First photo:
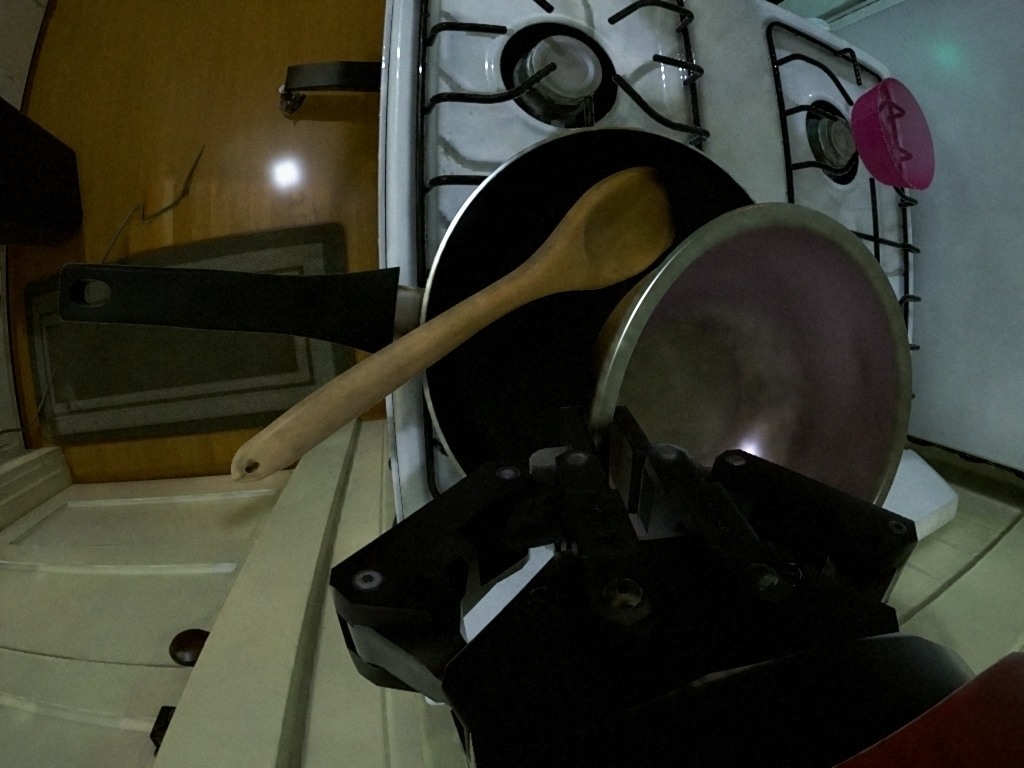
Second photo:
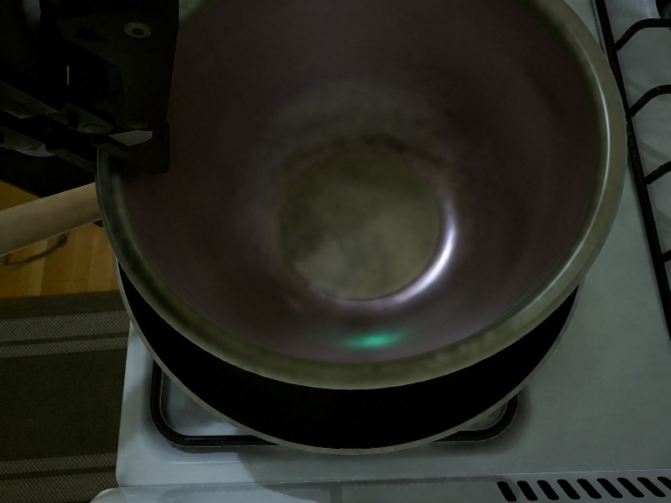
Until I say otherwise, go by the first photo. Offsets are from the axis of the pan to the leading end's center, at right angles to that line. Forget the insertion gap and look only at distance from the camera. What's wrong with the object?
Too far from the camera.

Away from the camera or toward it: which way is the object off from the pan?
away

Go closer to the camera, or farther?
Closer.

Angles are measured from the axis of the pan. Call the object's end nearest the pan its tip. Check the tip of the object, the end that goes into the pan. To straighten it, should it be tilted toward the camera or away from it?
Toward the camera

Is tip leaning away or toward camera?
away

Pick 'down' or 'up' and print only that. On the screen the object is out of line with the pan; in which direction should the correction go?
up
